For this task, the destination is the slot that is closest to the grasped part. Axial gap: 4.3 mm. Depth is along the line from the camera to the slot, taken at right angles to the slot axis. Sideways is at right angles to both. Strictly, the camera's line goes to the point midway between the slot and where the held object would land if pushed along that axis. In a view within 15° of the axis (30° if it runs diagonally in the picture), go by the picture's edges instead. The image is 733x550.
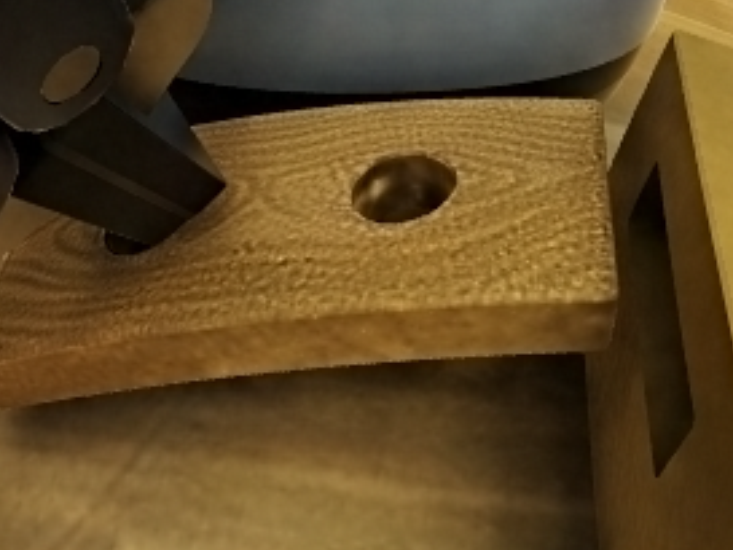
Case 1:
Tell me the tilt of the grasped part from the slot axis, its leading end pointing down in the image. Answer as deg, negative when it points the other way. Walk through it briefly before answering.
Leading end at (605, 210)
50 mm back along its center line: (240, 231)
If it were straight, that would be at (234, 164)
The difference has a component of 66.8 px down in the image
At about 7.94 px/mm, that's 66.8 / 7.94 = 8.4 mm
Its back end leans asin(8.4 / 50) = 10° that way, so its leading end points up in the image
Answer: -10
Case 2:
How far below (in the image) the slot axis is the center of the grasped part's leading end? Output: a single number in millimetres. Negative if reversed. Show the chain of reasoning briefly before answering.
Leading end at (605, 210), slot at (654, 300)
Gap along the axis ≈ 4.3 mm
Pushed straight in, it lands at (635, 216)
Its miss has a component of 78.4 px up in the image
Scale that way ≈ 7.97 px/mm
Offset = 78.4 / 7.97 = 9.8 mm
Answer: -9.8
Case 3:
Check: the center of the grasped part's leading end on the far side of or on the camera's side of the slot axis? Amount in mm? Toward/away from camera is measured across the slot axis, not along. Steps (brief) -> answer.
Leading end at (605, 210), slot at (654, 300)
Gap along the axis ≈ 4.3 mm
Pushed straight in, it lands at (635, 216)
Its miss has a component of 35.5 px away from the camera
Scale that way ≈ 2.27 px/mm
Offset = 35.5 / 2.27 = 15.6 mm
Answer: Far side, 15.6 mm
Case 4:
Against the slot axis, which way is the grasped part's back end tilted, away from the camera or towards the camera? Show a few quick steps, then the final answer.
If it were straight, the grasped part would be seen about 77° from end-on
It's seen about 83° from end-on
Its back end leans 83 - 77 = 6° away from the camera, so its leading end points towards the camera
Answer: Away
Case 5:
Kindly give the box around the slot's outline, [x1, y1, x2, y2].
[627, 158, 695, 481]
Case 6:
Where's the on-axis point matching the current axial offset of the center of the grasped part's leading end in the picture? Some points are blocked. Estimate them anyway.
(618, 294)
